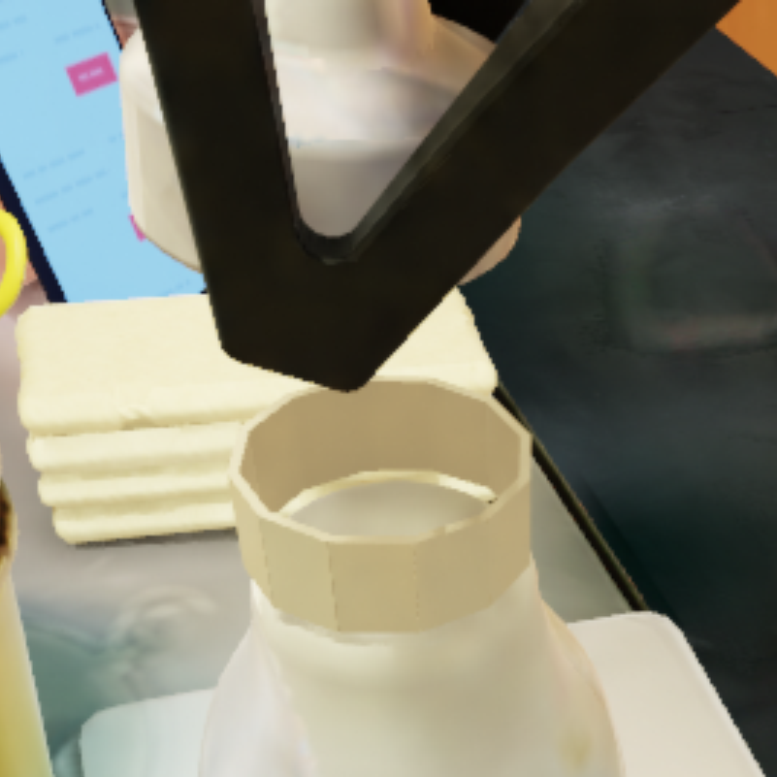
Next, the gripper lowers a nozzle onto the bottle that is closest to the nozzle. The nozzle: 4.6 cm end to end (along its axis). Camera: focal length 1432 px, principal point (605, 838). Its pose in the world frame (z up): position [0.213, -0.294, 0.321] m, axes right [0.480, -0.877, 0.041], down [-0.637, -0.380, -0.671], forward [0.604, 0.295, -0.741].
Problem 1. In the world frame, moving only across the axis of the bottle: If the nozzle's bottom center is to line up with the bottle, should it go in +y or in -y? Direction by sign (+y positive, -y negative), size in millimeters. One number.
-3.2
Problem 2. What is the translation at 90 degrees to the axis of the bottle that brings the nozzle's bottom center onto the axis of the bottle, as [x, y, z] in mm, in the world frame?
[2.2, -3.2, 0.0]
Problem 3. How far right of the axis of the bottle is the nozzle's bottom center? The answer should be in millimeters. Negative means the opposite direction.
-3.9
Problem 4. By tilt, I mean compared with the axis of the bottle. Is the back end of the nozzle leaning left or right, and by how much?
Right, 5°
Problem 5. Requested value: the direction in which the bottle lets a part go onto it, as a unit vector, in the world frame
[0.00, 0.00, -1.00]
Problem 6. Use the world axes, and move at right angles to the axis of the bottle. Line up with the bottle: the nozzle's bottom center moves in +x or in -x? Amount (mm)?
+x, 2.2 mm
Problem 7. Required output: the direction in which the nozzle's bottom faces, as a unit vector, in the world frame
[-0.07, 0.06, -1.00]
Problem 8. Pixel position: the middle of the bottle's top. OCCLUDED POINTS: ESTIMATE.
(382, 453)
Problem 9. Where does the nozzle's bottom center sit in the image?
(327, 220)
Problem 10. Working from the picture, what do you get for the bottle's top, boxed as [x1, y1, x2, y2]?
[228, 375, 532, 544]
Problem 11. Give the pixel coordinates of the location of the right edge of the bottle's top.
(532, 445)
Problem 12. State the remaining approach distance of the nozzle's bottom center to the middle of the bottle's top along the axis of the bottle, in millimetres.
30.3 mm
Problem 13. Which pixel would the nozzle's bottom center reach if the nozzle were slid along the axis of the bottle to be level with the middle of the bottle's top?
(351, 454)
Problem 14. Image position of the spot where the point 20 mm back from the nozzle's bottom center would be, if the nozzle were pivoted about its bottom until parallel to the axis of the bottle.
(307, 26)
